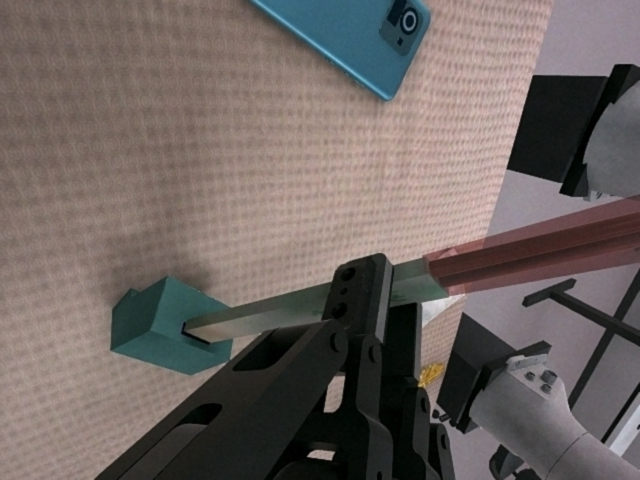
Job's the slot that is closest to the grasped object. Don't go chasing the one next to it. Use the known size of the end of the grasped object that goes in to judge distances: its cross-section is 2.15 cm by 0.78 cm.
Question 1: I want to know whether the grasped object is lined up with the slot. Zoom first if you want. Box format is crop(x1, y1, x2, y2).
crop(160, 250, 300, 390)
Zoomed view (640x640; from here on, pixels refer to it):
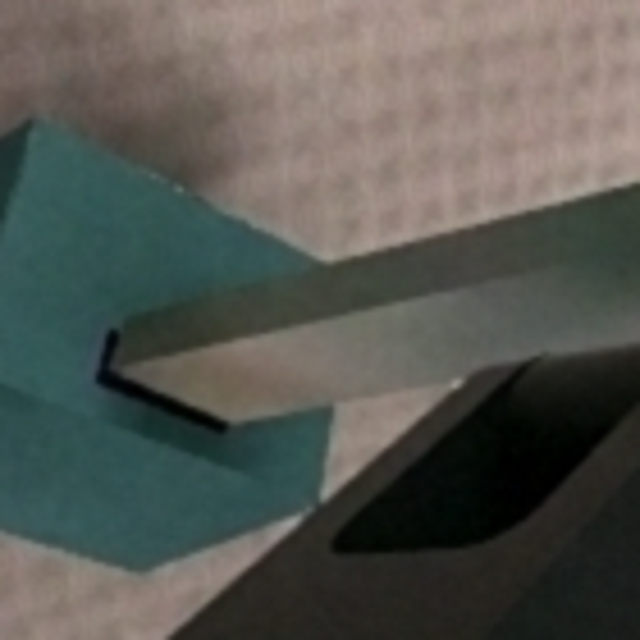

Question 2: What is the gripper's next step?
Tilt the grasped object's back end 7° up in the image and 7° away from the camera, pivoting on its leading end. Shift the grasped object 0.7 mm down in the image and 0.6 mm towards the camera. Then slide it straight in.

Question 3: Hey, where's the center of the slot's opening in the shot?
(168, 382)

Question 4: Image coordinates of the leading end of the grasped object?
(180, 371)

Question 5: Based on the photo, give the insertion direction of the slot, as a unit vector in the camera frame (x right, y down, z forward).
[-0.80, 0.41, 0.43]

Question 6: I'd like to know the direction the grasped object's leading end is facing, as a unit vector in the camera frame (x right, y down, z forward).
[-0.79, 0.28, 0.54]

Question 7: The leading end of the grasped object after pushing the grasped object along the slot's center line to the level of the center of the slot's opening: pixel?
(169, 376)

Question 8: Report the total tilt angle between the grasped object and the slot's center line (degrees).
10°
